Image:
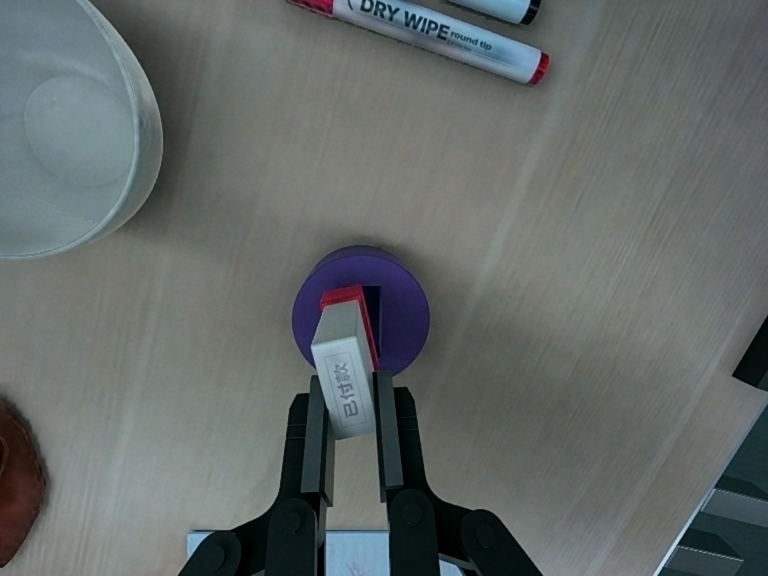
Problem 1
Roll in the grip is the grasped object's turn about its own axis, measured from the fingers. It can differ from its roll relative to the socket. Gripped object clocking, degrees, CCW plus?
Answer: +9°
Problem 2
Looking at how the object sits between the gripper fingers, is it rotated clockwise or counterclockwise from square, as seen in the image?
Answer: Counterclockwise
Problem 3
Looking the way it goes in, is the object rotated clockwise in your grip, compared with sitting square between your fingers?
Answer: No
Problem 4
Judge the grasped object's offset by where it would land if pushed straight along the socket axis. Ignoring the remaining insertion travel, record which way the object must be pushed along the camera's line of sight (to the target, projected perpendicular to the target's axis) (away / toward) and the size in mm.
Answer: Away, 4.5 mm
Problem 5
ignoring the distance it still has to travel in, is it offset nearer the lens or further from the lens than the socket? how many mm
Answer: nearer the lens, 4.5 mm
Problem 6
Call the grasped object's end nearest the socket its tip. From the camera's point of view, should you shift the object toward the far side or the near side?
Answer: The far side
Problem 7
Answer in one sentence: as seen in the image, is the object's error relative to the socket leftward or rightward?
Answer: Its error is leftward.
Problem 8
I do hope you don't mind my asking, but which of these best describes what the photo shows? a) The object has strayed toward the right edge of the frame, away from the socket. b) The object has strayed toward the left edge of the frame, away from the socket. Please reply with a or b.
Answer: b
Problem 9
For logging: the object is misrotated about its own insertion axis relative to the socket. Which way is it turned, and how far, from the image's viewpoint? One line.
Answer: counterclockwise 12 degrees
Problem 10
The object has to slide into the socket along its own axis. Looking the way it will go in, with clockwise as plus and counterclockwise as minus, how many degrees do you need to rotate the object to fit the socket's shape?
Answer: +12°
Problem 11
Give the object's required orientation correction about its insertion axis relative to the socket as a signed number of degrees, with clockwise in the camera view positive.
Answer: 12°
